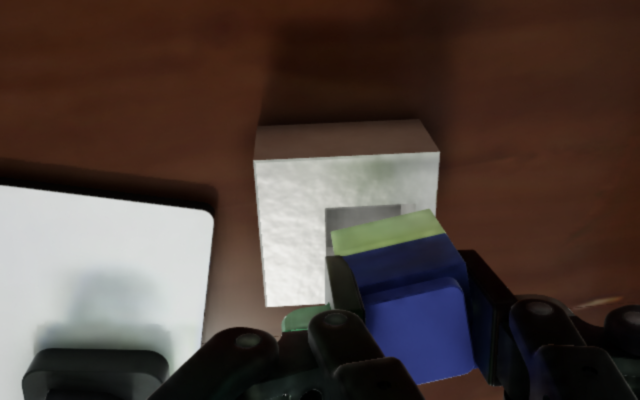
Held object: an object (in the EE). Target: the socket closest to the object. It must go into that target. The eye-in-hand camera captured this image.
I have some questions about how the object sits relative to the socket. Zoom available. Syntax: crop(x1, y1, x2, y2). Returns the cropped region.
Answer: crop(200, 10, 590, 400)
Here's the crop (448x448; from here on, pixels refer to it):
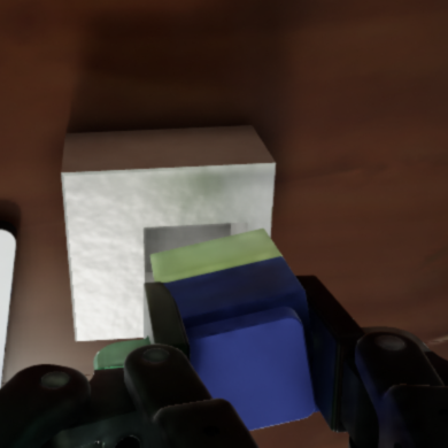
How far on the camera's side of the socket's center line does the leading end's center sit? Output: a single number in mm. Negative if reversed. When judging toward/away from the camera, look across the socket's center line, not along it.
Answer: 8.3
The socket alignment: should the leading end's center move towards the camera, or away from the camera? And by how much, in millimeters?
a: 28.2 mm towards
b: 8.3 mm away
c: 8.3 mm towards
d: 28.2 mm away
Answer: b
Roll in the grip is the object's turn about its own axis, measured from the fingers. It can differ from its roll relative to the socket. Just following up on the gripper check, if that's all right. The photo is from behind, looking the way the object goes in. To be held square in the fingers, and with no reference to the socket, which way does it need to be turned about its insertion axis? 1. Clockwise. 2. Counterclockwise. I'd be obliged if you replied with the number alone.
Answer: 1
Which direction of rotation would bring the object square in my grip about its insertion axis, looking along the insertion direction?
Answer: Clockwise
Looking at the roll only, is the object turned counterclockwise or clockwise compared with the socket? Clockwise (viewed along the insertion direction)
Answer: Counterclockwise
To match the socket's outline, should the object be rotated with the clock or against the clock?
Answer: with
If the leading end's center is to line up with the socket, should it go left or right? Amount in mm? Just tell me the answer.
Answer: 4.6 mm left
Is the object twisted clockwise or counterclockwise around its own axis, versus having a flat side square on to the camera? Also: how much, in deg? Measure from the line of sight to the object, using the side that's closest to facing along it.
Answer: 8° clockwise
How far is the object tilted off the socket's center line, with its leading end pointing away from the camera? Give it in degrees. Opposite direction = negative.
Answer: 7
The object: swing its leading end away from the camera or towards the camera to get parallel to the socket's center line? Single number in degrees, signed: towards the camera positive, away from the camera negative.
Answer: 7
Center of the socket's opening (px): x=195, y=269
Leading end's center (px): x=217, y=292
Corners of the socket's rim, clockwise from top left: x=143, y=227, x=248, y=222, x=243, y=309, x=145, y=314
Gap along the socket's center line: 27.2 mm
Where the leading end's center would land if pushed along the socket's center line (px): x=203, y=244
